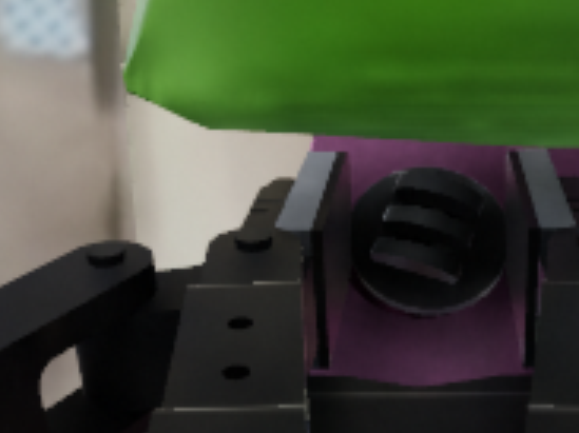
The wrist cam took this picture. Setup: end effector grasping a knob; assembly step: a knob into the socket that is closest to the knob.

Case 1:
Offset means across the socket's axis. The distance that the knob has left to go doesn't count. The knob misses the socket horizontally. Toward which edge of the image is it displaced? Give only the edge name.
right
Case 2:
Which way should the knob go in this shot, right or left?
It should go left.
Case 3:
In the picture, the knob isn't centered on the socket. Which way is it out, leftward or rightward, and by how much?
Rightward, 1.8 mm
